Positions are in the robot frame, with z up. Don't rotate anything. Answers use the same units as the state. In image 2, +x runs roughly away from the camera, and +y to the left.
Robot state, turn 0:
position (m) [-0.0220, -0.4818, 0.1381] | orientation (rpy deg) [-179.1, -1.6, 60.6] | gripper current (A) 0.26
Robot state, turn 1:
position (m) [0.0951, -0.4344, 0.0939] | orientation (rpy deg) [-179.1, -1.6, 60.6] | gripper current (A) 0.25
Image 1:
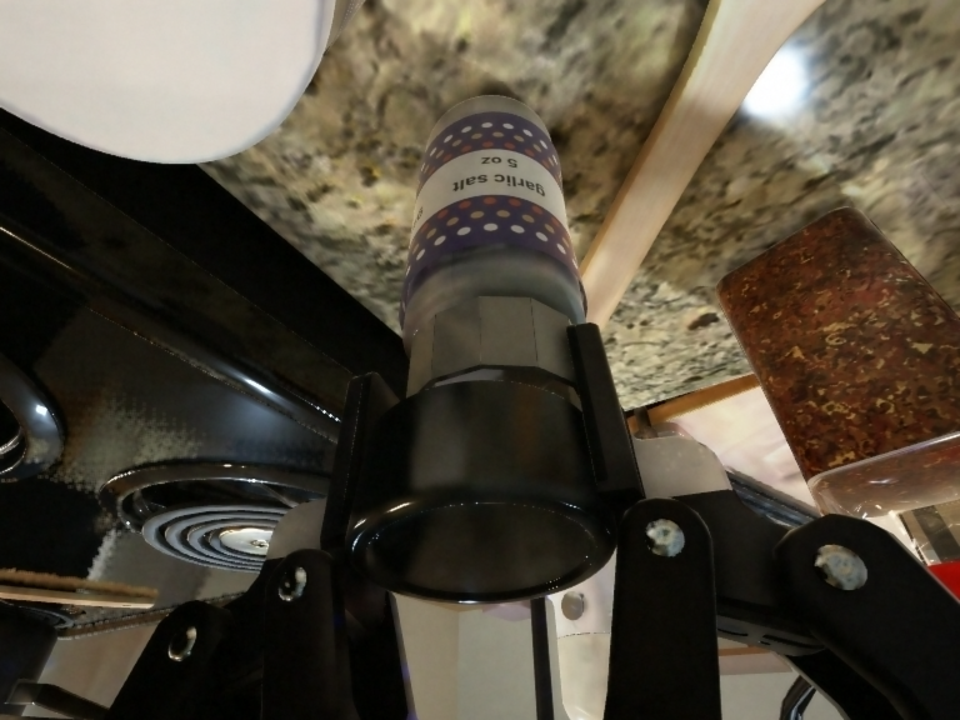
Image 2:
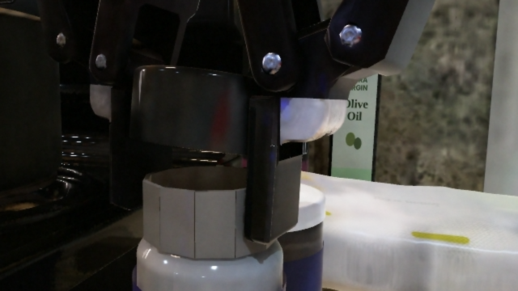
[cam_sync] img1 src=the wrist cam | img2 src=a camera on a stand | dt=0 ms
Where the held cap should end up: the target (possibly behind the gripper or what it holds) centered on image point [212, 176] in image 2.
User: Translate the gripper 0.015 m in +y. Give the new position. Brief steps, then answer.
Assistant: Now at [0.0951, -0.4344, 0.0939]
Move by [0.0000, 0.0150, 0.0000]
x: 0.0951 + 0.0000 = 0.0951
y: -0.4344 + 0.0150 = -0.4194
z: 0.0939 + 0.0000 = 0.0939
Answer: [0.0951, -0.4194, 0.0939]
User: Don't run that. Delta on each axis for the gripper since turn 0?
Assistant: [0.1171, 0.0474, -0.0442]
